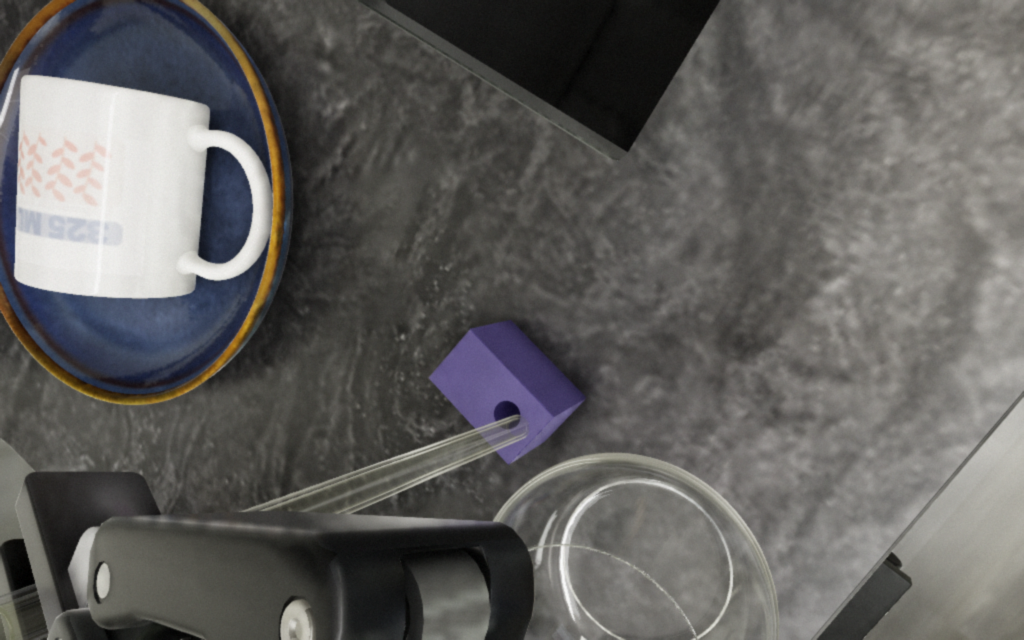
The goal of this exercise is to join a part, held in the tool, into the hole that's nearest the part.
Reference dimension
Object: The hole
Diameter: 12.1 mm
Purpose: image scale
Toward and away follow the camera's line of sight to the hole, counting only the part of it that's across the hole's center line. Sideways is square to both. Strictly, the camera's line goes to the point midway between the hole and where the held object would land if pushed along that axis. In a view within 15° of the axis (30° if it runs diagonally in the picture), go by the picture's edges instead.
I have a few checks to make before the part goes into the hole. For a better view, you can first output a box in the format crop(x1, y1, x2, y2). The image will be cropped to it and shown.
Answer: crop(480, 350, 600, 470)
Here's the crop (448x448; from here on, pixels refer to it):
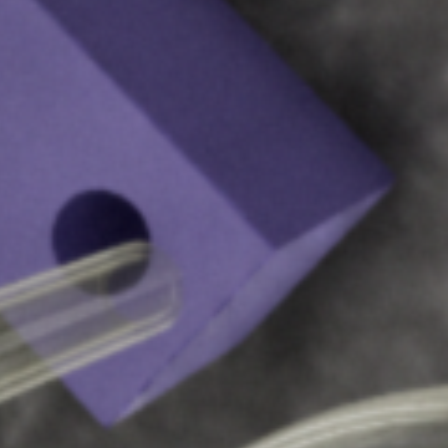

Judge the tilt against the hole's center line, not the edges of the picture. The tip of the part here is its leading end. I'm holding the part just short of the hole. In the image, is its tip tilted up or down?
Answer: Down

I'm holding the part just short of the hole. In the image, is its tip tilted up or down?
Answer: Down

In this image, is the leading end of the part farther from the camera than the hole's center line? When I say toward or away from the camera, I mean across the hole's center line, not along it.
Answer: no
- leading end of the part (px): (141, 288)
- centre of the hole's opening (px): (101, 243)
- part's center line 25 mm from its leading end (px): (42, 327)
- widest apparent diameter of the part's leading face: 96 px
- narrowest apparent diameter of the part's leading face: 85 px
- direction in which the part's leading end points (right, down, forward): [0.40, -0.03, 0.92]

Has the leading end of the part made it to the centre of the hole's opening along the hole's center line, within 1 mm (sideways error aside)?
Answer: no
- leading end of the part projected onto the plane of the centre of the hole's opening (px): (171, 271)
